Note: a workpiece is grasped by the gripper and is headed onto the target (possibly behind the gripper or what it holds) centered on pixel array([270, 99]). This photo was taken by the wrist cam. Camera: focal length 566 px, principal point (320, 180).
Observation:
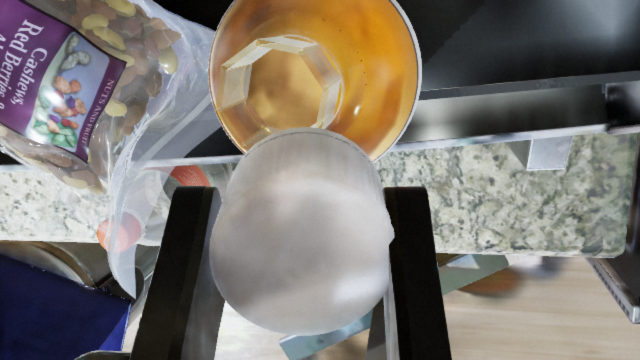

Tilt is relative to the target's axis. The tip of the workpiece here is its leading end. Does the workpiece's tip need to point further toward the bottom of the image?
Yes

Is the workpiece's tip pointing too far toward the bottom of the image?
No

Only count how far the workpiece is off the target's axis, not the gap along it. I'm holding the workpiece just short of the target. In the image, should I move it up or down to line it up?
up

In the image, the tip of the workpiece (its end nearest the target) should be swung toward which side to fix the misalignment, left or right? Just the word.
right

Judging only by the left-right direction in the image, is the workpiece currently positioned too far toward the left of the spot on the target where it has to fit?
No

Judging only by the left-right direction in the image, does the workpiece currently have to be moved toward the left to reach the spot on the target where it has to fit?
Yes

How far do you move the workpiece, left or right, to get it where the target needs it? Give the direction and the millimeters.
10 mm left
